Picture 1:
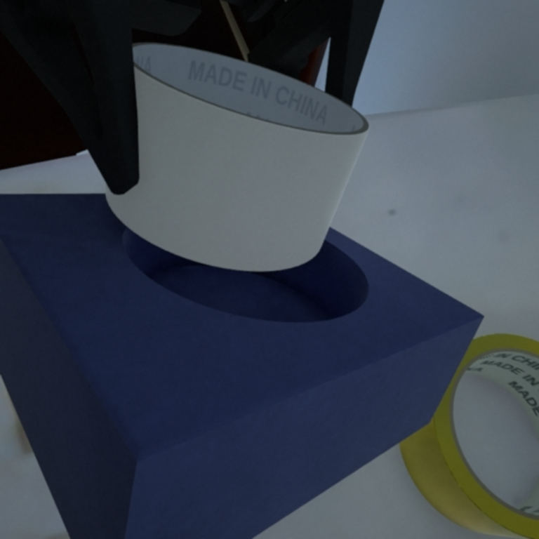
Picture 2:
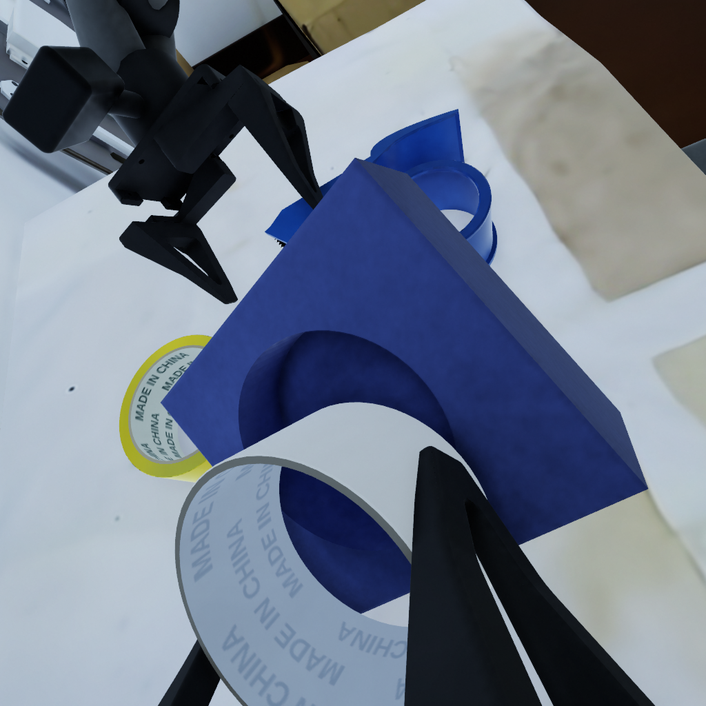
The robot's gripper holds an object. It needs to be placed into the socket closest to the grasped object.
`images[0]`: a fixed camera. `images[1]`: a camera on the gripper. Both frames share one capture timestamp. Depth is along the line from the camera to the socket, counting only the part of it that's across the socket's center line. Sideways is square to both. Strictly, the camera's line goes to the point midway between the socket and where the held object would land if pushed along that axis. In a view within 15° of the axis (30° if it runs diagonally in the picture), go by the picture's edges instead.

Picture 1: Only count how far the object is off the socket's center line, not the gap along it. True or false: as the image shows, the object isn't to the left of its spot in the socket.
False
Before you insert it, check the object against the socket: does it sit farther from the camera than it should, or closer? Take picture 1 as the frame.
Farther
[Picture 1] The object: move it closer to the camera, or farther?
Closer
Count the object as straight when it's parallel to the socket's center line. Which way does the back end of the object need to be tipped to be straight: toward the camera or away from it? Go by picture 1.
The back end needs to be tipped away from the camera.
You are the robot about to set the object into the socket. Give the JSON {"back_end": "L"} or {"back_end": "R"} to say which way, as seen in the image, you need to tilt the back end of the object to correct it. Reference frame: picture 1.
{"back_end": "L"}
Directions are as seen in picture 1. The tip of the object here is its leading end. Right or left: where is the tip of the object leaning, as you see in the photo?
left
